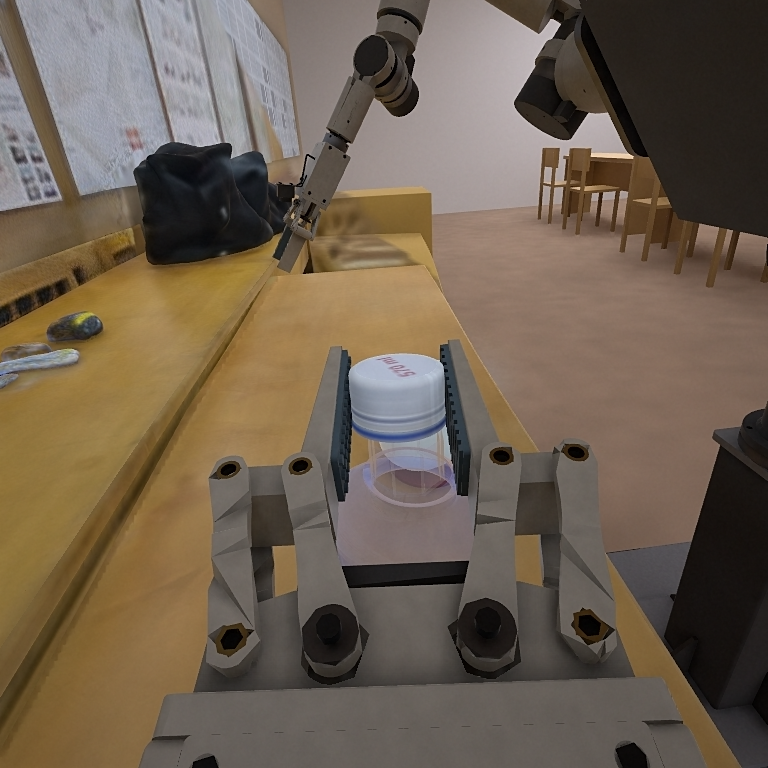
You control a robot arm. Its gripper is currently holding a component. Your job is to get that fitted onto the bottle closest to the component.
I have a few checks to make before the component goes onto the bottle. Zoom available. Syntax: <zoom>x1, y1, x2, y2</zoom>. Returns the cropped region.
<zoom>310, 310, 480, 480</zoom>
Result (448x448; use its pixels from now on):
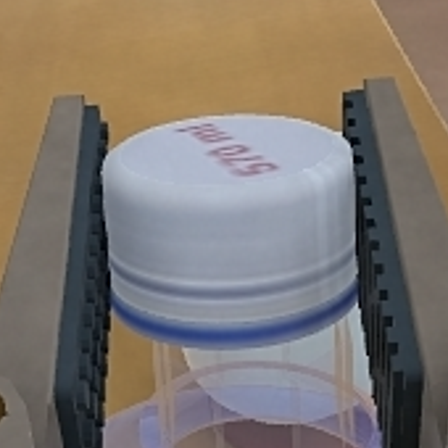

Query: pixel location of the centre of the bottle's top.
(249, 327)

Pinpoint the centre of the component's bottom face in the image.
(235, 293)

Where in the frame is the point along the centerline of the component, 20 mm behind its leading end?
(226, 154)

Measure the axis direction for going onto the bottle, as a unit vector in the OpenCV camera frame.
[0.07, 0.89, 0.45]

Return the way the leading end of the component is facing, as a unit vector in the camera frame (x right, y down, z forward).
[0.07, 0.94, 0.35]

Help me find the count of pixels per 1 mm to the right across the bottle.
7.4

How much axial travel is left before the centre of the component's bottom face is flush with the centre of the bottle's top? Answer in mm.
4 mm

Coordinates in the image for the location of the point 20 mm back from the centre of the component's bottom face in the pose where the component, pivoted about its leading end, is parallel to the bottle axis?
(226, 161)

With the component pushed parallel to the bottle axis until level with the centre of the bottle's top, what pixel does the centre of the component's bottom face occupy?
(236, 316)

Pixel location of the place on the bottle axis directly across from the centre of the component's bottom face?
(248, 304)

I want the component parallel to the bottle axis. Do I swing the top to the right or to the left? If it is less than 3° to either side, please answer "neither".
neither

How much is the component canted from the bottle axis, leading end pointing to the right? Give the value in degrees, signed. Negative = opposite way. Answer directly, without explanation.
0

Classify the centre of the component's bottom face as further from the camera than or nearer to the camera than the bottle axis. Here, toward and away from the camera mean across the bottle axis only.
Further

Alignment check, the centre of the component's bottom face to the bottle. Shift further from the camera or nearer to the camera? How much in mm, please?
Nearer, 3 mm

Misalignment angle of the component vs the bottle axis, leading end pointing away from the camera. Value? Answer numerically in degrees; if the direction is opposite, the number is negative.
-7

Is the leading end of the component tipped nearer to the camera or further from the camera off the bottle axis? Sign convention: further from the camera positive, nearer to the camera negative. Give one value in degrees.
-7
